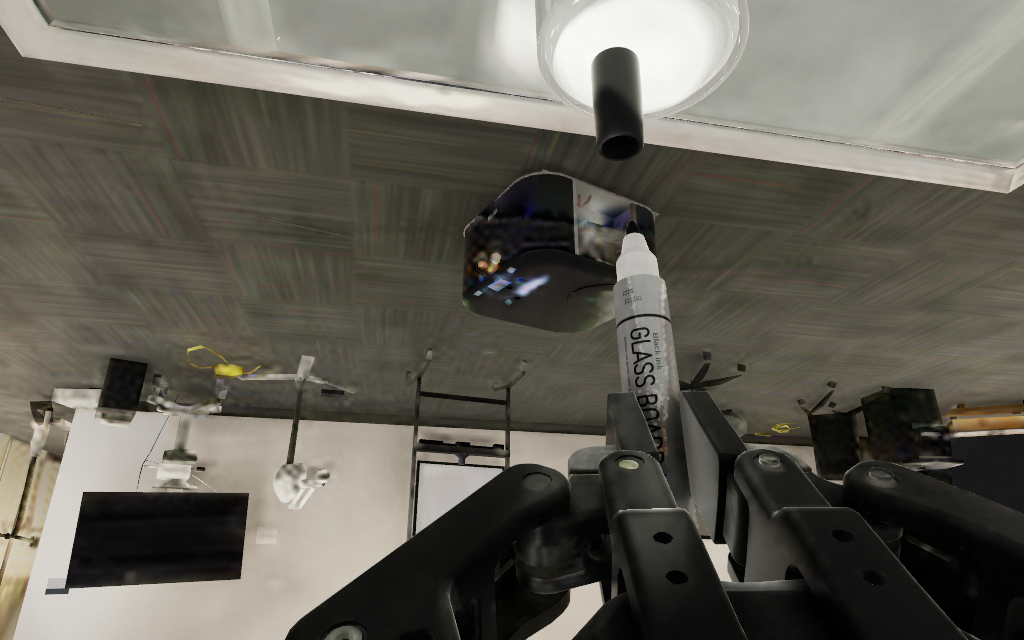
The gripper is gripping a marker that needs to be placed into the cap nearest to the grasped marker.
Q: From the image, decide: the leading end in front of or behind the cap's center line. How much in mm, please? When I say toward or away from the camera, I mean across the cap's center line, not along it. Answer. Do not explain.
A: In front, 7.5 mm
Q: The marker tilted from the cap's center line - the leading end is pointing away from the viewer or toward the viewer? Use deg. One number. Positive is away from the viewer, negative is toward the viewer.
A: 5
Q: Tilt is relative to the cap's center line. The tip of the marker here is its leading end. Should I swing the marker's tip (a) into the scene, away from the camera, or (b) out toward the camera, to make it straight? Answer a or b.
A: b
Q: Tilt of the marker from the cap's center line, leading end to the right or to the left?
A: Left
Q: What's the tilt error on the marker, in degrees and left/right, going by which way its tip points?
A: 2° left
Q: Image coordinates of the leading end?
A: (631, 221)
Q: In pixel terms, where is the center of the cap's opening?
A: (620, 147)
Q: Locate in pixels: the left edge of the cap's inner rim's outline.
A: (601, 150)
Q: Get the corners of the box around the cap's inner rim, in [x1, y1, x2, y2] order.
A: [601, 135, 639, 159]
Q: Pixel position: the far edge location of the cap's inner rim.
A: (621, 159)
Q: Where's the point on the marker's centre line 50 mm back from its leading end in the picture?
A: (648, 366)
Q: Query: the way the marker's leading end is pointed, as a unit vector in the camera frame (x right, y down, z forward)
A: [-0.01, -0.89, 0.46]
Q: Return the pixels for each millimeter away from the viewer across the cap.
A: 1.8
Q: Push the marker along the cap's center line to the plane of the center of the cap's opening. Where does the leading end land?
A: (625, 133)
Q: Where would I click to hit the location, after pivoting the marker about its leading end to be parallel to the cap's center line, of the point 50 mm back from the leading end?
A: (642, 372)
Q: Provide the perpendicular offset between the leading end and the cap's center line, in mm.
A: 7.7 mm
